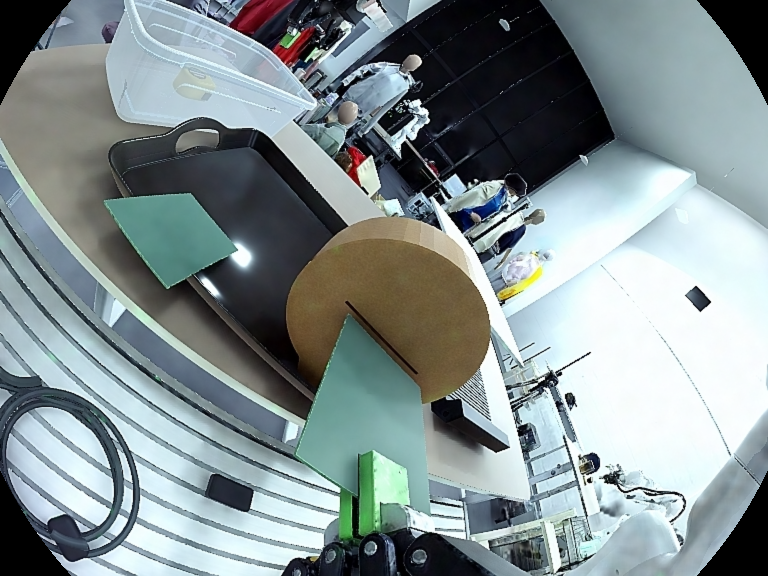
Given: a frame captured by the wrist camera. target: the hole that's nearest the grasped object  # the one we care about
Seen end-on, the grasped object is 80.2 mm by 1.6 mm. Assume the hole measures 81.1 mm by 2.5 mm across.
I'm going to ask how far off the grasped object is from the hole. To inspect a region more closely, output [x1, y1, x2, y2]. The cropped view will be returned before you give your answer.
[280, 250, 530, 500]
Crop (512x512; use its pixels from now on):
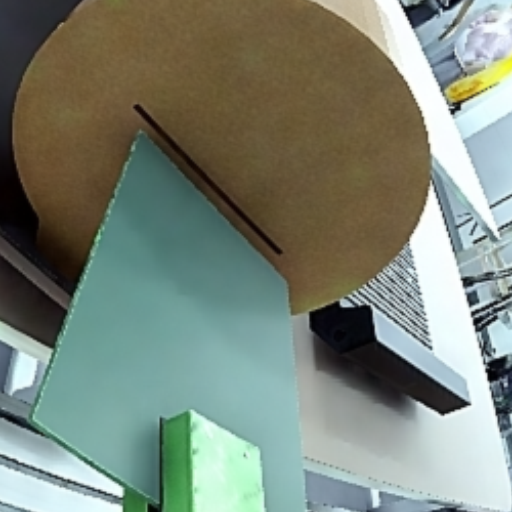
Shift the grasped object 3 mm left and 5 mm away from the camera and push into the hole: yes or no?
No. That move goes the wrong way. Tilt the grasped object's rear end 4 degrees left and 11 degrees away from the camera, pivoting on its leading end. Shift the grasped object 3 mm left and 5 mm toward the camera. Then guide it straight in.
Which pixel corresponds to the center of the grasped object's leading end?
(216,212)
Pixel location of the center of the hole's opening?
(212,185)
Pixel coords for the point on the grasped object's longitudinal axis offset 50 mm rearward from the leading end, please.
(209,304)
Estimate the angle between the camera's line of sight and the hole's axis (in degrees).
39 degrees
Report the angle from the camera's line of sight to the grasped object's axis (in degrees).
31 degrees
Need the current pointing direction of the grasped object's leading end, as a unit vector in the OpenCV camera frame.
[0.04, -0.32, 0.95]
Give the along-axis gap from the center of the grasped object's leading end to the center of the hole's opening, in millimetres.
8 mm
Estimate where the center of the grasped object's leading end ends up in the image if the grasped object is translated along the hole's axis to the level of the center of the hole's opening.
(220,198)
